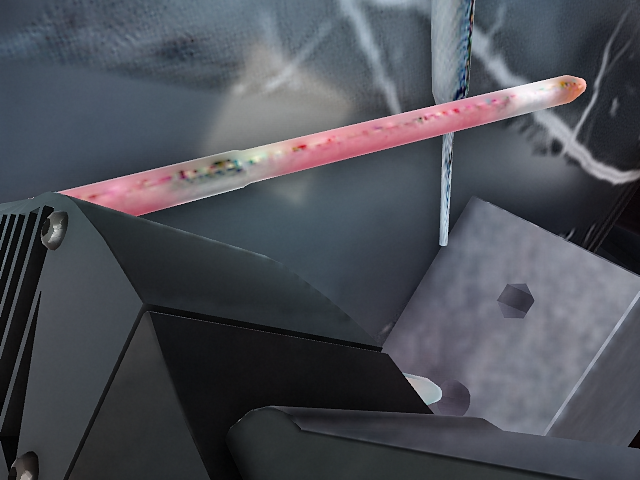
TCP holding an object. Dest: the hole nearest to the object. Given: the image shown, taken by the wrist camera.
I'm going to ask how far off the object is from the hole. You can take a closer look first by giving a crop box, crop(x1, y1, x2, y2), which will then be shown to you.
crop(410, 330, 510, 430)
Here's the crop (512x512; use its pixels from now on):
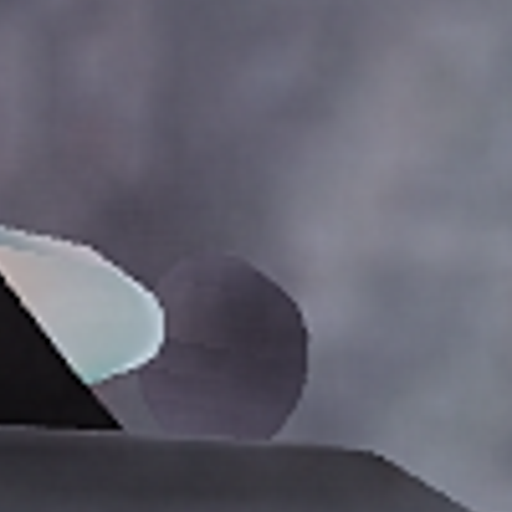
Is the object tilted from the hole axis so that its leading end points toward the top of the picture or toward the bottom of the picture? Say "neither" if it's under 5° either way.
neither
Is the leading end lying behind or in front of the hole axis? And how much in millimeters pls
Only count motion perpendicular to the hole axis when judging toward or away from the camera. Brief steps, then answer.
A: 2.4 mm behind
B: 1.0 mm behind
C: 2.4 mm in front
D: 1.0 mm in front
Leading end at (135, 327), hole at (220, 351)
Gap along the axis ≈ 4.5 mm
Pushed straight in, it lands at (184, 336)
Its miss has a component of 37.1 px away from the viewer
Scale that way ≈ 15.66 px/mm
Offset = 37.1 / 15.66 = 2.4 mm
Final answer: A
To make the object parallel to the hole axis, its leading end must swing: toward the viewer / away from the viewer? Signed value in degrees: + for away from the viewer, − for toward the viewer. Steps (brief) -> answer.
Leading end at (135, 327)
10 mm back along its center line: (6, 300)
If it were straight, that would be at (17, 303)
The difference has a component of 11.6 px away from the viewer
At about 15.44 px/mm, that's 11.6 / 15.44 = 0.8 mm
Its back end leans asin(0.8 / 10) = 5° that way, so its leading end points toward the viewer
Final answer: 5
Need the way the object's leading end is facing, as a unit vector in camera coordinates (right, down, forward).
[0.78, 0.29, 0.55]
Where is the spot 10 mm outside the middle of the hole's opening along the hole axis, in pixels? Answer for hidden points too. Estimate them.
(107, 329)
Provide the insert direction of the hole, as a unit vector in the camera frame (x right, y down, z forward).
[0.74, 0.30, 0.61]
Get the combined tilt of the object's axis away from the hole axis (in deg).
4°
